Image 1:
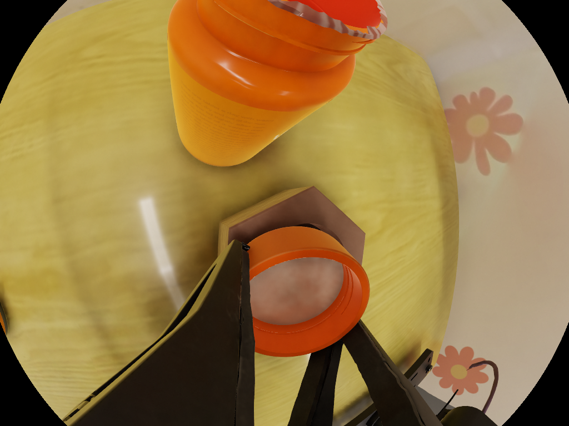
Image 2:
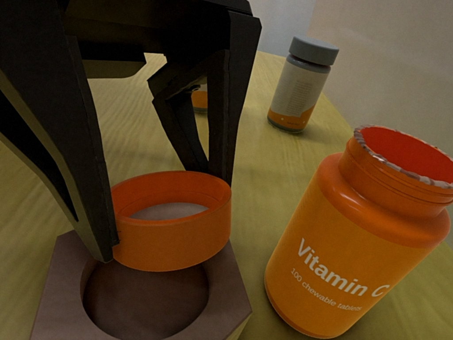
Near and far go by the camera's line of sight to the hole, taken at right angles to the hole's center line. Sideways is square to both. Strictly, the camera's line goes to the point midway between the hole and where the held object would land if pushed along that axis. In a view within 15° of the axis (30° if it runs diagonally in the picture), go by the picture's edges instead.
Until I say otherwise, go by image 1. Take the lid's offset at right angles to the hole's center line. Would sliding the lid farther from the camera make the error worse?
No
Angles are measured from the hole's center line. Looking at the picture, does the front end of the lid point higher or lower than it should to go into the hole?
higher
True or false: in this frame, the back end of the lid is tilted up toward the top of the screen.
False
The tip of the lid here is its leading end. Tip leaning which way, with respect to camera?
Away from the camera.
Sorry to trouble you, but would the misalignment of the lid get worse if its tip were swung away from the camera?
Yes
